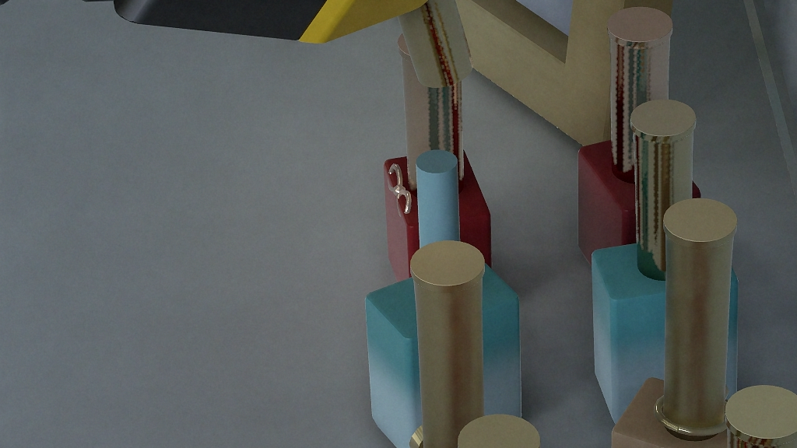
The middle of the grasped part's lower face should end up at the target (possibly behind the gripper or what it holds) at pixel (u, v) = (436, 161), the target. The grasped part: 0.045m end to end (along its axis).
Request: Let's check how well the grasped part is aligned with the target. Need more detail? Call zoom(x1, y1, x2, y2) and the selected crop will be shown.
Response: zoom(290, 0, 630, 340)
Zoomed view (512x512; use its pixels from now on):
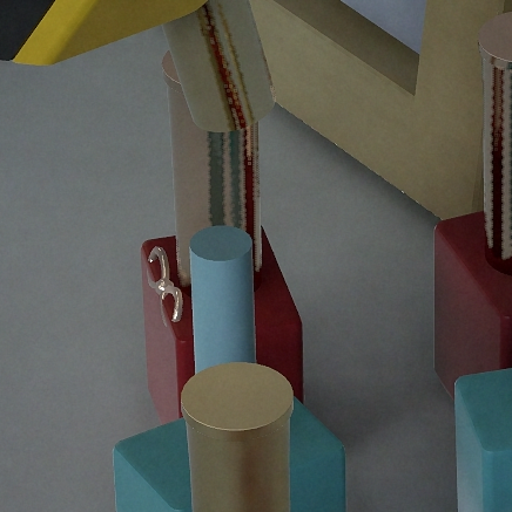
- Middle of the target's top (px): (220, 243)
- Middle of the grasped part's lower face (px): (234, 106)
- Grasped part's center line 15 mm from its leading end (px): (207, 20)
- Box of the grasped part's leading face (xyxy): [191, 80, 276, 132]
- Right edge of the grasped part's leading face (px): (276, 96)
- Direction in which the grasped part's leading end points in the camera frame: [0.26, 0.77, 0.59]
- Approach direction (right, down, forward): [0.04, 0.81, 0.59]
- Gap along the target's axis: 27.2 mm
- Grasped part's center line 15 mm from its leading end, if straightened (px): (230, 16)
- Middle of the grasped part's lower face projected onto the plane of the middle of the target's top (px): (239, 261)
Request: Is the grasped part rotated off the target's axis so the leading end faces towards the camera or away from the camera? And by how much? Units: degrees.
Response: Away, 1°
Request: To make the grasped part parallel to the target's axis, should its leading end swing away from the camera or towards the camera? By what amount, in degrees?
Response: Towards, 1°
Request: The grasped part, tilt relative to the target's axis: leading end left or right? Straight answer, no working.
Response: Right
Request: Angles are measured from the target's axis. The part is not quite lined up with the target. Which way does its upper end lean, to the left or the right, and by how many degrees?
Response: To the left, 13°
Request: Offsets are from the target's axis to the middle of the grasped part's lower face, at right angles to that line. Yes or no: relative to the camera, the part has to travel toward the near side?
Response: No
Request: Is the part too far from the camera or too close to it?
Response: Too close to the camera, by 4.8 mm.
